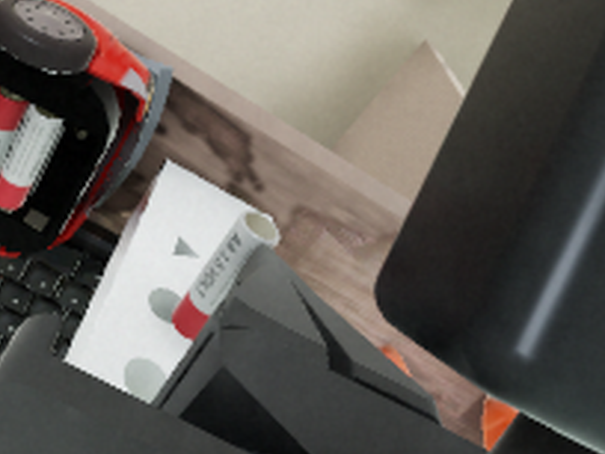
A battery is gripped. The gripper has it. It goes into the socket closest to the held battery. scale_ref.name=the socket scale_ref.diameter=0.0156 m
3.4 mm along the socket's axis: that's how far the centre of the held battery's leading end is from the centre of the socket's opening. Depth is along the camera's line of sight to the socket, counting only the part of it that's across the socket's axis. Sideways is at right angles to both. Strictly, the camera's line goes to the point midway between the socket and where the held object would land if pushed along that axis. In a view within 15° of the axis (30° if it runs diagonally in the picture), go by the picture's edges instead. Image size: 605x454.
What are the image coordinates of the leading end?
(187, 326)
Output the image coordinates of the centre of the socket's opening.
(168, 305)
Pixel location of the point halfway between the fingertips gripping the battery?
(255, 260)
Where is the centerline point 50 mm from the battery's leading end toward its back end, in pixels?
(260, 225)
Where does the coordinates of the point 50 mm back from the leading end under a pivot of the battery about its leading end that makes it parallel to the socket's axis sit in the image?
(263, 227)
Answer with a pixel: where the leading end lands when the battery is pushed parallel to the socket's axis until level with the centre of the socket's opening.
(182, 332)
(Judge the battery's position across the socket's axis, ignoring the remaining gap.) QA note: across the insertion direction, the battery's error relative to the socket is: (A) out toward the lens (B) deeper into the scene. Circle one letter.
A
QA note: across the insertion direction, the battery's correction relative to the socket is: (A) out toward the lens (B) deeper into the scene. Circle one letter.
B
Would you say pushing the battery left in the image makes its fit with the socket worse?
No
